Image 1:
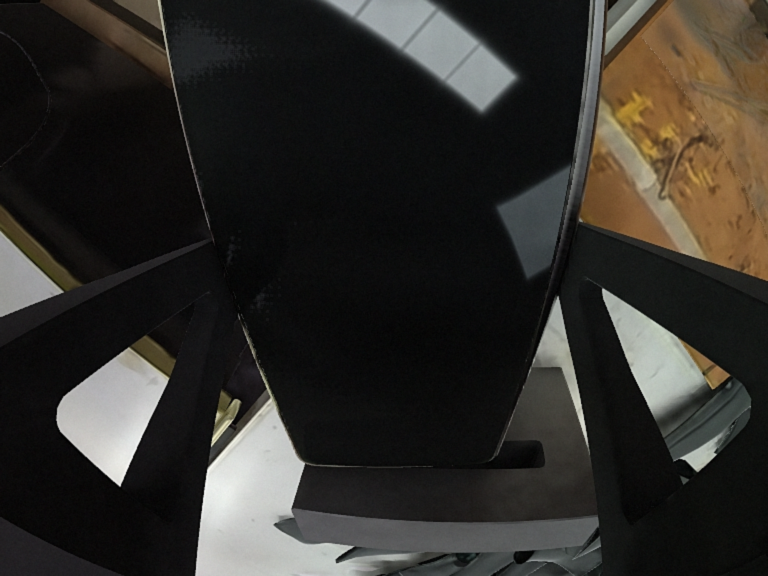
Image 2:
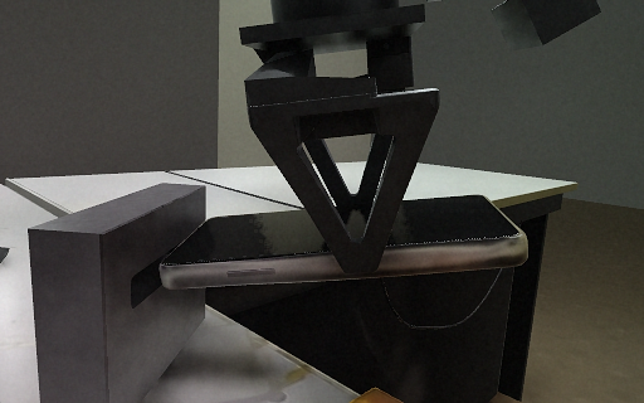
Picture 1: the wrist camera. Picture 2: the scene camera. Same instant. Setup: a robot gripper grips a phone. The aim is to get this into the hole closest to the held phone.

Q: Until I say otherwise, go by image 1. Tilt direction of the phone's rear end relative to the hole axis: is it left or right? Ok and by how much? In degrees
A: 1° right

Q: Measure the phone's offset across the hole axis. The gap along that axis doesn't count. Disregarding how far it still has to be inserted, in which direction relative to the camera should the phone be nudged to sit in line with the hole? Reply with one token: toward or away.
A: away

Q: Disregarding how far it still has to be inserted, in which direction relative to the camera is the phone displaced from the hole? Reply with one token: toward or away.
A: toward

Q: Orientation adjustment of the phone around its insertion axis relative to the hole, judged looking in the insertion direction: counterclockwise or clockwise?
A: clockwise

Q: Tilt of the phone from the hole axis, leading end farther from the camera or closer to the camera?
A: Farther

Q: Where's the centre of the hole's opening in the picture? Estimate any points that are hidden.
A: (448, 454)

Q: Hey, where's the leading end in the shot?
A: (398, 455)

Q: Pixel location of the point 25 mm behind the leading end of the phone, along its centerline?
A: (397, 422)

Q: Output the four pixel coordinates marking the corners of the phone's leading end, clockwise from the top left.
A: (310, 440), (486, 438), (490, 464), (306, 467)

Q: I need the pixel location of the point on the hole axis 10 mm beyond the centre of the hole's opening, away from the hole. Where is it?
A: (450, 438)

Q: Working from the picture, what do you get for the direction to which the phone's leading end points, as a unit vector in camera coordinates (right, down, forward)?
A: [0.04, 0.78, 0.63]

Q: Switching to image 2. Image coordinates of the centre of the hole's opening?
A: (169, 264)

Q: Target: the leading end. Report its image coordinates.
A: (186, 249)

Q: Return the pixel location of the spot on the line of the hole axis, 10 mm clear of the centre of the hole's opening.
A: (189, 266)

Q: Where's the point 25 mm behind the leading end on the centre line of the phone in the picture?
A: (231, 245)

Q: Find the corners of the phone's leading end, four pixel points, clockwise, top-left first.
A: (154, 265), (205, 218), (209, 236), (160, 289)

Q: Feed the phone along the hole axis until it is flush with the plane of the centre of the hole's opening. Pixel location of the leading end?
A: (184, 248)

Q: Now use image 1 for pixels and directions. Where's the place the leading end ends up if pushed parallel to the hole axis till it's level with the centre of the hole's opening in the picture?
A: (398, 456)

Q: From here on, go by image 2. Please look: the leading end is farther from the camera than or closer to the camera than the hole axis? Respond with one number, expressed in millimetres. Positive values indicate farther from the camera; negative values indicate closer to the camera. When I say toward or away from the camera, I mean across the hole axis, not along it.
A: 17.5

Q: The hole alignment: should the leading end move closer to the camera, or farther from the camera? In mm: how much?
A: 17.5 mm closer
